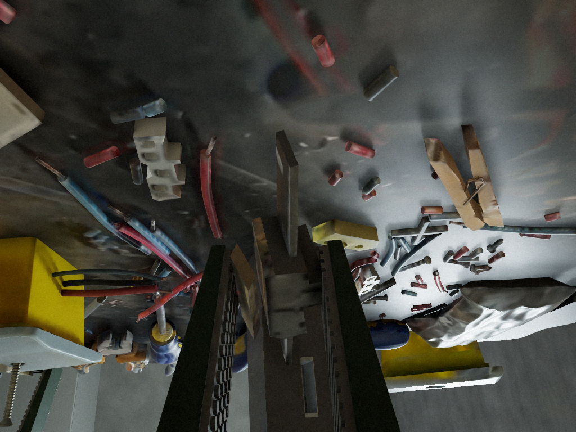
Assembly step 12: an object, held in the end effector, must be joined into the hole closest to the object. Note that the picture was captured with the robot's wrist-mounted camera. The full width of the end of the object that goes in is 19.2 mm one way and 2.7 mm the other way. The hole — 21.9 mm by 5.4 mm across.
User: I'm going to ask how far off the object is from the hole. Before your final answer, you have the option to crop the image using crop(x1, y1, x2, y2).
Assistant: crop(180, 152, 460, 432)
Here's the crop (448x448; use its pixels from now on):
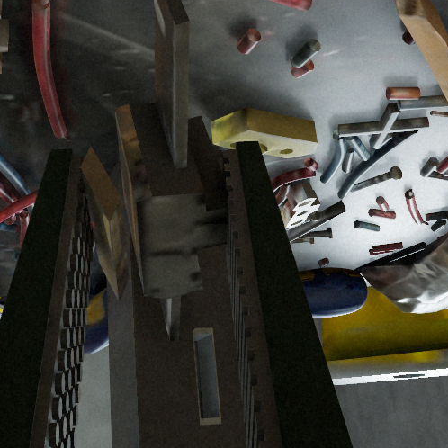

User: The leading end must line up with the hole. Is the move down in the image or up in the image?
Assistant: Down

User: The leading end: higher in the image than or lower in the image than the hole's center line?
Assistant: Higher

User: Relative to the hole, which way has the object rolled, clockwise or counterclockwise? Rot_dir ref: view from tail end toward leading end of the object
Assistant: Counterclockwise

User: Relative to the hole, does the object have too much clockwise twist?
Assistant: No.

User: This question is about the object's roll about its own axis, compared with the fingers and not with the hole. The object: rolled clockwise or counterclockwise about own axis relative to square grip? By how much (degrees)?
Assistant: 11° counterclockwise

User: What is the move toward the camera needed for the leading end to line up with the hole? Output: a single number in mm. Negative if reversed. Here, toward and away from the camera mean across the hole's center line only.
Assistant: -6.8

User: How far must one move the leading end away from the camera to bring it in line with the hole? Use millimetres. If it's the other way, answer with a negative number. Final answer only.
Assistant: 6.8

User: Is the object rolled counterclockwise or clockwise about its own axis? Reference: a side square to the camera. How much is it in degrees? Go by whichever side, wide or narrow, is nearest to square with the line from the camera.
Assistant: 11° counterclockwise

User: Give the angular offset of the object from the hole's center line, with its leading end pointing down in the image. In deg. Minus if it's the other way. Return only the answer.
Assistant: 27

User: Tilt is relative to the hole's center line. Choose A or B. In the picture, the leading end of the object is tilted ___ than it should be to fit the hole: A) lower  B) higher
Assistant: A

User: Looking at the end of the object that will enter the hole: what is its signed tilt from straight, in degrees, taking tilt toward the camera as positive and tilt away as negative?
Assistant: -4°

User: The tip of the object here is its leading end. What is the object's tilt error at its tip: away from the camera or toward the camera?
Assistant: The tip is off by 4° away from the camera.
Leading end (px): (166, 310)
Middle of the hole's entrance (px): (206, 374)
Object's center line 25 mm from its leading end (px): (165, 252)
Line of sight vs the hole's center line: 19°
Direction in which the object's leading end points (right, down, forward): [0.01, 0.75, 0.66]
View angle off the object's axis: 33°
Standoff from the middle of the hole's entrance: 12.4 mm
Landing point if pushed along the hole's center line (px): (155, 318)
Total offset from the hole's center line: 20.8 mm
